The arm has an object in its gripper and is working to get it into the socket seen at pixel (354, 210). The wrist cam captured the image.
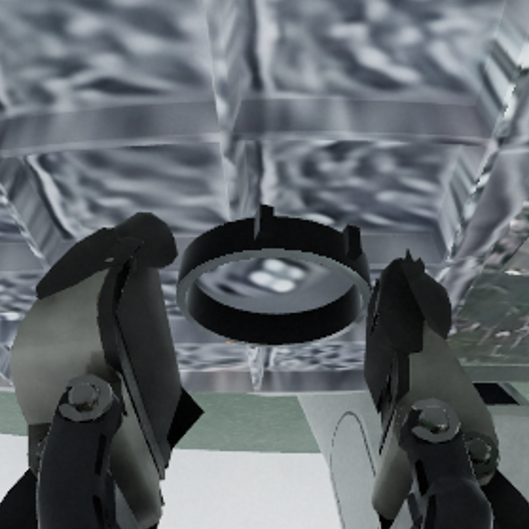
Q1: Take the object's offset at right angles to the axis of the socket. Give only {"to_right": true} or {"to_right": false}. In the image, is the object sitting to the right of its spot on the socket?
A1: {"to_right": false}
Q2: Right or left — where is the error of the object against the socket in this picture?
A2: Left
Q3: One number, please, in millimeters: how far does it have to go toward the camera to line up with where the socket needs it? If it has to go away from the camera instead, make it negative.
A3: -9.8 mm
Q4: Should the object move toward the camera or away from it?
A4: away
